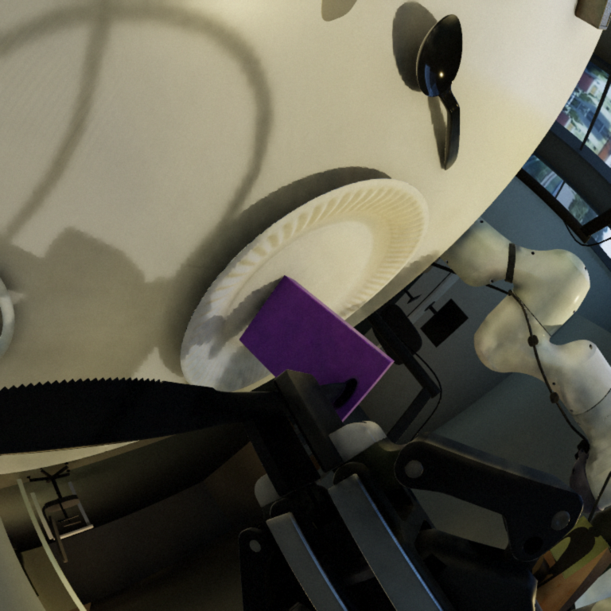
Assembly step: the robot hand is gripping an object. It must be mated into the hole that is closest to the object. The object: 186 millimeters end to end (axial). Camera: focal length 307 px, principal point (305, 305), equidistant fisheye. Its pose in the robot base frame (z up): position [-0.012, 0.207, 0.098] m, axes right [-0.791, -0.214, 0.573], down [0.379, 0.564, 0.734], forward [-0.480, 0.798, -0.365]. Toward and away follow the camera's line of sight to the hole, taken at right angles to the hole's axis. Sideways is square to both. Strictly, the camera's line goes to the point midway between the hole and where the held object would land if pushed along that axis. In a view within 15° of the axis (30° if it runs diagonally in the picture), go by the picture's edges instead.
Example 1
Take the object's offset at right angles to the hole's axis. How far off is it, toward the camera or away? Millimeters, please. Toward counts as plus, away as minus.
-1.5 mm

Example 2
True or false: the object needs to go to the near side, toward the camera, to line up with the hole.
True

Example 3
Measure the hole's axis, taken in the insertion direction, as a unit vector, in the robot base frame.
[-0.70, 0.72, 0.00]

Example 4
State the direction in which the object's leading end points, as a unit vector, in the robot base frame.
[-0.67, 0.74, 0.06]

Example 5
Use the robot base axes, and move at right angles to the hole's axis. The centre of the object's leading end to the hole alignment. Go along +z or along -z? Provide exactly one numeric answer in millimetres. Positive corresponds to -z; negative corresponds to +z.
-1.4

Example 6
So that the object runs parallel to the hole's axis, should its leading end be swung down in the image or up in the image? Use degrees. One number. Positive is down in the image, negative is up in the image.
-3.9

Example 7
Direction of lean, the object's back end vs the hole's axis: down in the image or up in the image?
Up
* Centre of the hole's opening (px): (342, 395)
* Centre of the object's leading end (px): (338, 394)
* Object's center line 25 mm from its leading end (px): (323, 397)
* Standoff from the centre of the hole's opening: 0.9 mm
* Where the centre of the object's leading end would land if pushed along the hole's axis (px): (339, 394)
